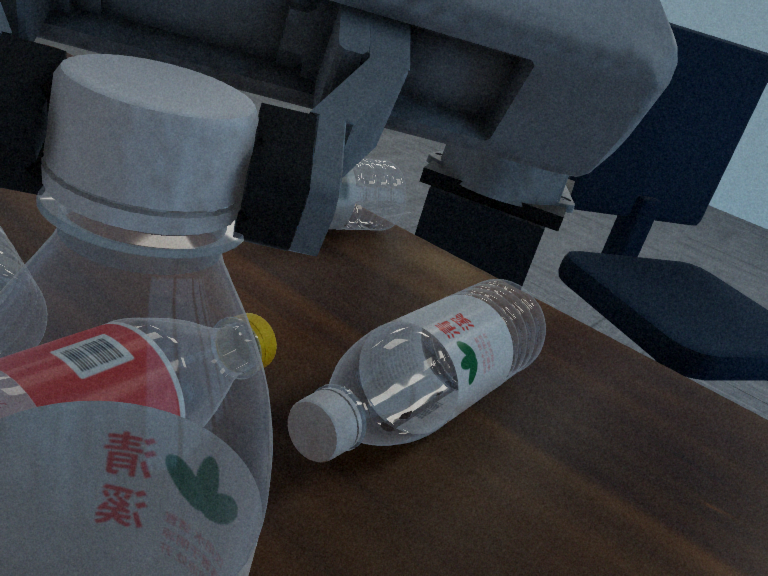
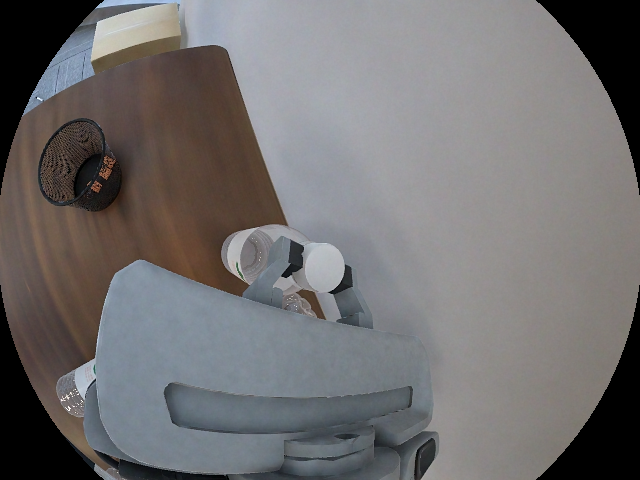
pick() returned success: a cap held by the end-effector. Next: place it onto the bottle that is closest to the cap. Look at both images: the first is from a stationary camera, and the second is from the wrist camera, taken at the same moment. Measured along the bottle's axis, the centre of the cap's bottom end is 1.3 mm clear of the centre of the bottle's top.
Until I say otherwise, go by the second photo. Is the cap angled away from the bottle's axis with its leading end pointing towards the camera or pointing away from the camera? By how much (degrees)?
0.4° away

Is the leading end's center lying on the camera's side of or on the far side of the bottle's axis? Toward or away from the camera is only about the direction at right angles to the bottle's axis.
Far side

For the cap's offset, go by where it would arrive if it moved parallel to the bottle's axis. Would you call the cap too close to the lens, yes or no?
No

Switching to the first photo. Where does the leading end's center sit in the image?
[144, 192]

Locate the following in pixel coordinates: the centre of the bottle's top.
[148, 201]

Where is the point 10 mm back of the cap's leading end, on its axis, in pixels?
[154, 134]

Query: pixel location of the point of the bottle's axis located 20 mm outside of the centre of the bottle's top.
[166, 81]

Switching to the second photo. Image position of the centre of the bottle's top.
[308, 265]

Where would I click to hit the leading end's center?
[310, 266]

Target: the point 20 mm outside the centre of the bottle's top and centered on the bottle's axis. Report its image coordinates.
[326, 268]

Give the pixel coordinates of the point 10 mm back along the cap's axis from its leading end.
[318, 267]

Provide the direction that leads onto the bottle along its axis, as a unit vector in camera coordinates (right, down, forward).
[-0.55, 0.01, 0.83]

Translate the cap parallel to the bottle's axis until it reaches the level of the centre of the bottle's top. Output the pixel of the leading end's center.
[309, 266]

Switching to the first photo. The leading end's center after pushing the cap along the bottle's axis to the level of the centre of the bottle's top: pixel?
[143, 200]

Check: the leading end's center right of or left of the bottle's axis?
Left

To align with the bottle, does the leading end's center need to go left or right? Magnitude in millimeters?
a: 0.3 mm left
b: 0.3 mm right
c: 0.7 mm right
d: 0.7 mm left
c
